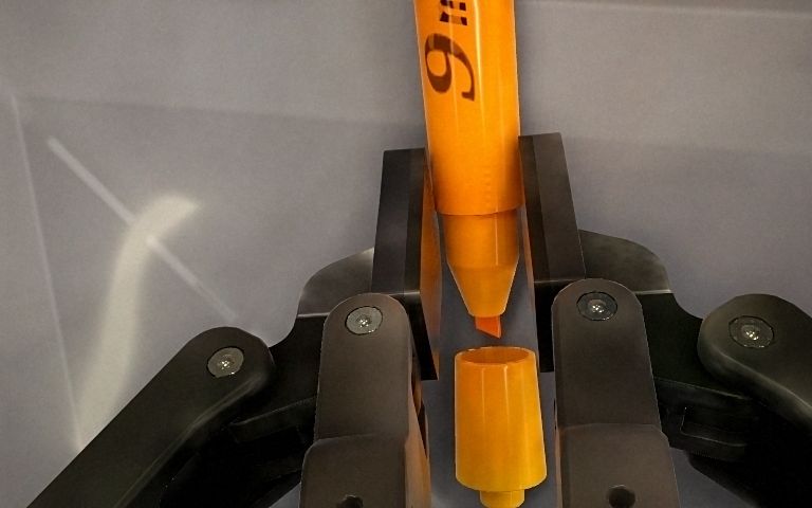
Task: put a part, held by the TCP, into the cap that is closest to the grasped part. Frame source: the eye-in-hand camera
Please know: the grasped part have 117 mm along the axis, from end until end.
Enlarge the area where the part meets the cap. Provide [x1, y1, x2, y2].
[360, 140, 620, 400]
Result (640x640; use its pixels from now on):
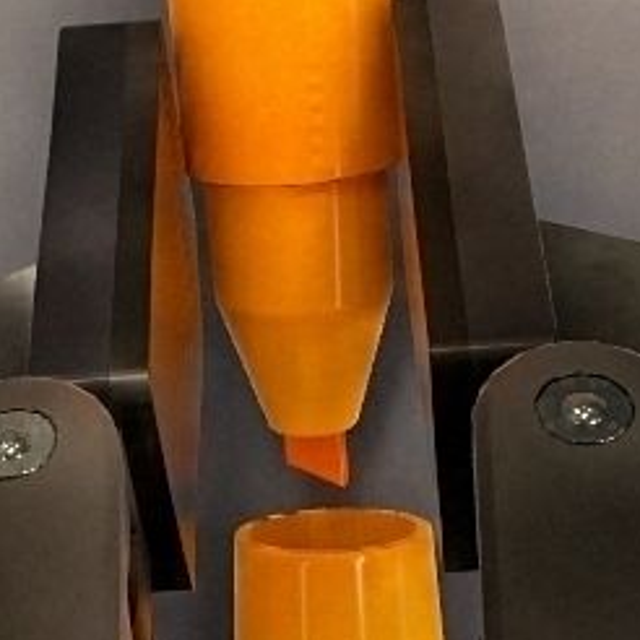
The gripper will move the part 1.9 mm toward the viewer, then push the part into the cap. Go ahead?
No. That move goes the wrong way. Swing the part's back end 9° away from the viewer, pivoting on its leading end. Shift the part 1.9 mm away from the viewer. Then slide it straight in.
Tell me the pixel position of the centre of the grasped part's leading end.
[325, 483]
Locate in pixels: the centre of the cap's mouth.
[332, 529]
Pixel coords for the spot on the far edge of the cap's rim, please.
[331, 510]
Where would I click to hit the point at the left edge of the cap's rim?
[247, 533]
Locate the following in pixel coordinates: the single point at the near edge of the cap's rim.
[333, 550]
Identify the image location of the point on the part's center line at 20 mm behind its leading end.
[307, 240]
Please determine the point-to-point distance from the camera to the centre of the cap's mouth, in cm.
15.8 cm
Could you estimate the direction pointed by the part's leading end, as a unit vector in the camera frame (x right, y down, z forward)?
[0.10, 0.96, 0.25]
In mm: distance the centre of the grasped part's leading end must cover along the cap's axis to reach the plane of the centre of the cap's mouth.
4.2 mm
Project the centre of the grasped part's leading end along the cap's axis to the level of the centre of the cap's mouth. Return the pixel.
[328, 535]
